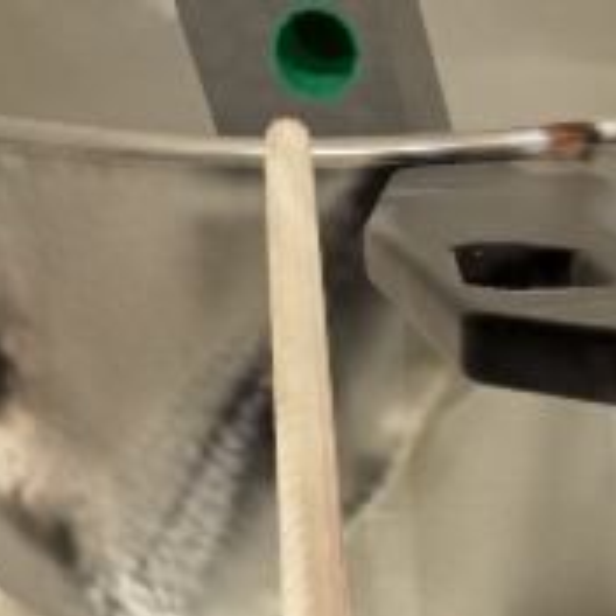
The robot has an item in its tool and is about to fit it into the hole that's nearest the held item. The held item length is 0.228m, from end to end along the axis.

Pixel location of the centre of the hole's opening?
[315, 52]

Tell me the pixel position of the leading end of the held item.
[287, 139]

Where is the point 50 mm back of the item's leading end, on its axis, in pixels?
[296, 328]

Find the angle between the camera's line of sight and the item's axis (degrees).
20°

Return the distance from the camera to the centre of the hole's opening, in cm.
33.0 cm

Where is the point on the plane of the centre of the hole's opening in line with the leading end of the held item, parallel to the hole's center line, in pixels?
[340, 13]

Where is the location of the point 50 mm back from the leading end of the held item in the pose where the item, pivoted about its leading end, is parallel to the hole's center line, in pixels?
[223, 291]

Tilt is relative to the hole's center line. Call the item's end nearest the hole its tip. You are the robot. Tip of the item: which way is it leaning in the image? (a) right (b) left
b

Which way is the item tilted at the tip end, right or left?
Left

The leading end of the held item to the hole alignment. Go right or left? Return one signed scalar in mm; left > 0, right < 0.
+3.5

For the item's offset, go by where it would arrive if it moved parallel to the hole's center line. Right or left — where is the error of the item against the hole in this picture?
Right

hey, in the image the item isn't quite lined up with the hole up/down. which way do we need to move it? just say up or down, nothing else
down

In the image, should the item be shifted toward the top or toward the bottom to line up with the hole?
Toward the bottom

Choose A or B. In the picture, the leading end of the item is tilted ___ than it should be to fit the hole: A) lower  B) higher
B

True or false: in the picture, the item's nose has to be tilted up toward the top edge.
False
